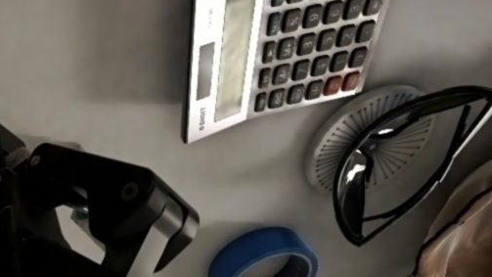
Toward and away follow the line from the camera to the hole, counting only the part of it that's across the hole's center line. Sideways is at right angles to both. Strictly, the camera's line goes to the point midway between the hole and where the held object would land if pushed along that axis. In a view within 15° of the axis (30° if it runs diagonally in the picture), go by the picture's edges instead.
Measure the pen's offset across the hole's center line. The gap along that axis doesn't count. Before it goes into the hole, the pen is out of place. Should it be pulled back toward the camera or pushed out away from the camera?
Pushed out
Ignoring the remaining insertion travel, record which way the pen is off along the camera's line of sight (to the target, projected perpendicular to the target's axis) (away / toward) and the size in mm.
Toward, 4 mm
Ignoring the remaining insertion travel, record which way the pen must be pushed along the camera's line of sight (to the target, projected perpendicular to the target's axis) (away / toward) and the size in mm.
Away, 4 mm
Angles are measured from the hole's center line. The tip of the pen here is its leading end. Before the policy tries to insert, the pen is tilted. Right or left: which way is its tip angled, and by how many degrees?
Right, 10 degrees
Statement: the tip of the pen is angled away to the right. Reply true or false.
true
